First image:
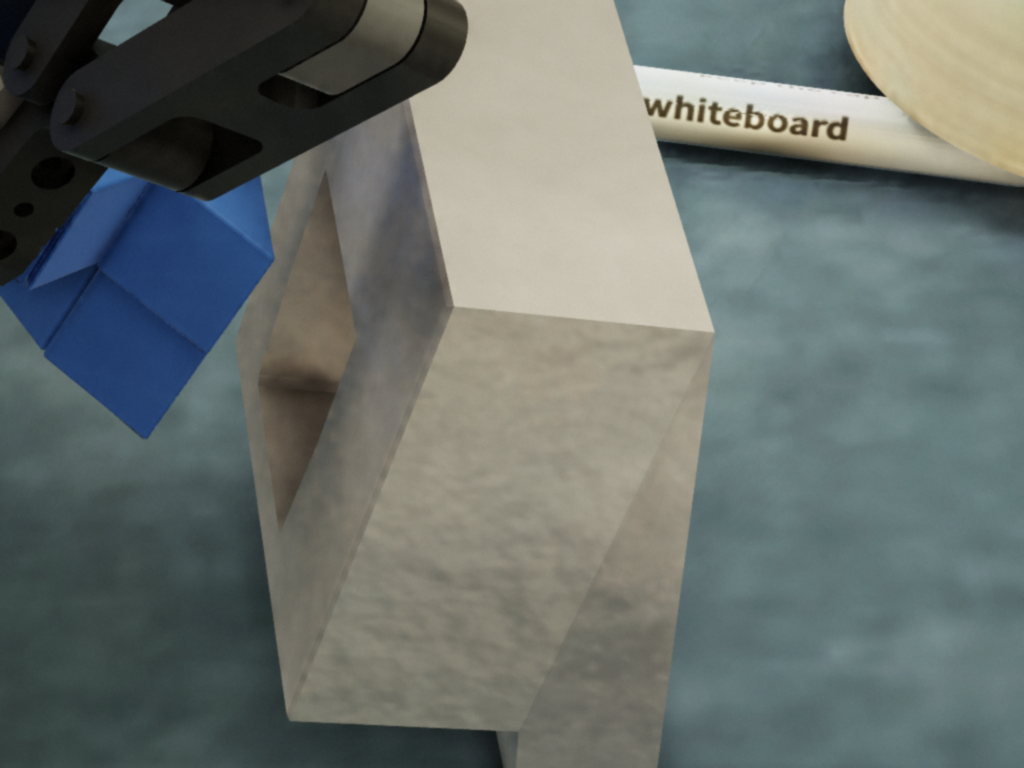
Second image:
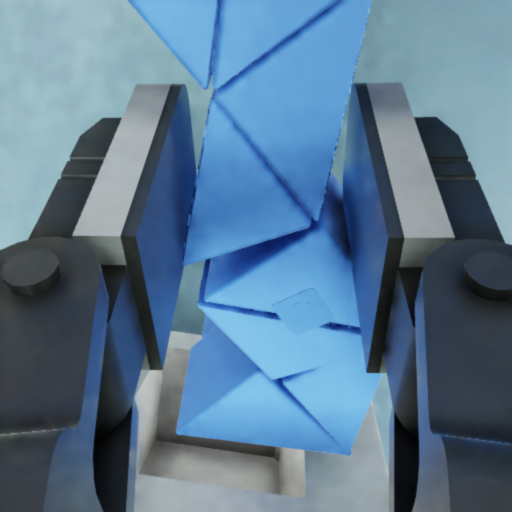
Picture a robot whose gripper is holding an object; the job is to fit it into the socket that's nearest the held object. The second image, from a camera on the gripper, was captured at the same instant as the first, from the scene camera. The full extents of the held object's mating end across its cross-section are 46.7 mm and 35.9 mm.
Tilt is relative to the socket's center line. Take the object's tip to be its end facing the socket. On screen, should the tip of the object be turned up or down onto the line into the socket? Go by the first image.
up
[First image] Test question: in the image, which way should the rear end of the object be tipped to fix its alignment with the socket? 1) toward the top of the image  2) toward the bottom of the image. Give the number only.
2
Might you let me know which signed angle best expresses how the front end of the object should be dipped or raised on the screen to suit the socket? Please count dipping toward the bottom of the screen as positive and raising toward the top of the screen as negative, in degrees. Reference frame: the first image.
-10.8°
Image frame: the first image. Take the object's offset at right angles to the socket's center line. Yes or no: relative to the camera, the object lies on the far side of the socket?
Yes
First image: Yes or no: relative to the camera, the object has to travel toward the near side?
Yes
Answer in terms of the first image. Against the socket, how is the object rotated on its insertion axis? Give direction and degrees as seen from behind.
Anticlockwise 2.3°
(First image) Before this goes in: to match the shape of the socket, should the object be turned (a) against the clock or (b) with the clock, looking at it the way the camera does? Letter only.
b
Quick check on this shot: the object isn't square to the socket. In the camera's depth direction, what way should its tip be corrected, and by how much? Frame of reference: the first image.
Toward the camera, 11.7°
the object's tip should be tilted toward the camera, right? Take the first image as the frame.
yes
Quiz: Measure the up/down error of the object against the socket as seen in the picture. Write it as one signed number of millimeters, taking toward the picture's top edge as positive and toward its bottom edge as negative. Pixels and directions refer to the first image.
+10.4 mm
